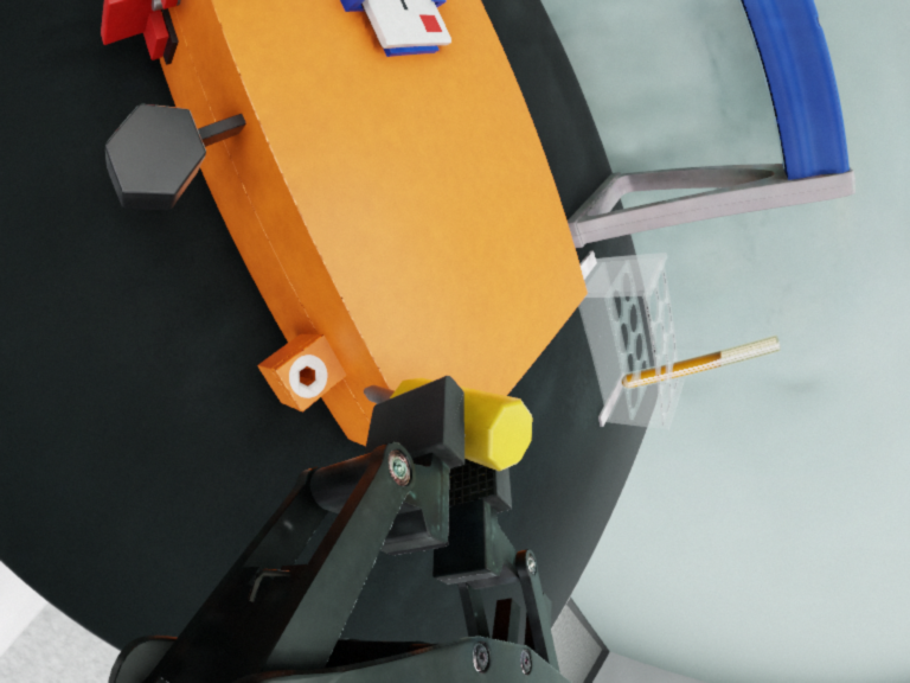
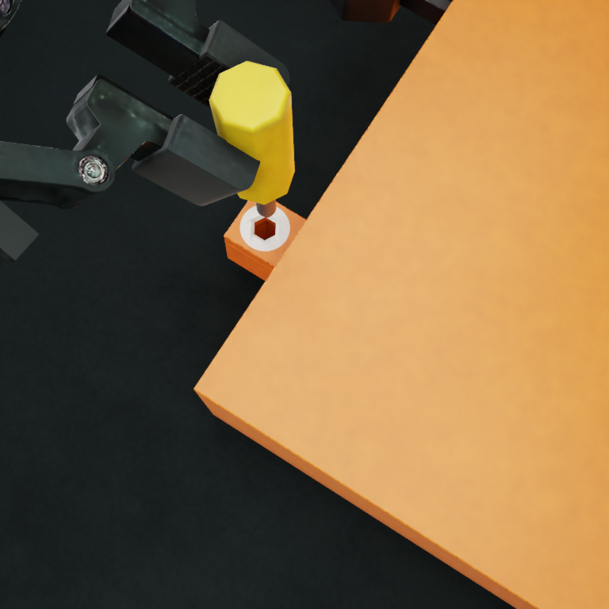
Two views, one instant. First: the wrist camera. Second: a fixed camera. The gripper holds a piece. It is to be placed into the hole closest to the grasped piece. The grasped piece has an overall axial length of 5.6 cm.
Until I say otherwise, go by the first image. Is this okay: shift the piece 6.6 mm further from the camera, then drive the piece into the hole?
No. That move goes the wrong way. Swing the piece's tail end 3° toward the top of the picture, pivoting on its leading end. Move the piece 6.6 mm nearer to the camera. Then guide it straight in.
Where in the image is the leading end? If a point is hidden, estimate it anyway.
(366, 391)
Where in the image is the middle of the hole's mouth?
(308, 376)
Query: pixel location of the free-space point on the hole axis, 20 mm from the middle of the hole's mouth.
(335, 382)
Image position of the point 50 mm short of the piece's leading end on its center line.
(491, 429)
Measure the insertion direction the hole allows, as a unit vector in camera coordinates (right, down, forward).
[-0.72, -0.02, 0.70]
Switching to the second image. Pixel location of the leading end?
(267, 213)
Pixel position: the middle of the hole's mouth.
(264, 227)
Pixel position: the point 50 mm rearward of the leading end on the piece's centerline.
(252, 111)
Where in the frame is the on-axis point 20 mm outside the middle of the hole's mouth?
(264, 201)
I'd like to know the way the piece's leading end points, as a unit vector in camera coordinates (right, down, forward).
[0.01, 0.27, 0.96]
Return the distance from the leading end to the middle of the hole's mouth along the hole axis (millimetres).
27.7 mm
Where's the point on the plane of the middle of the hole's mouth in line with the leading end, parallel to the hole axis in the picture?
(267, 248)
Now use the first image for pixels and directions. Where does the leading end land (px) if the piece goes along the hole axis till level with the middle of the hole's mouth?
(324, 381)
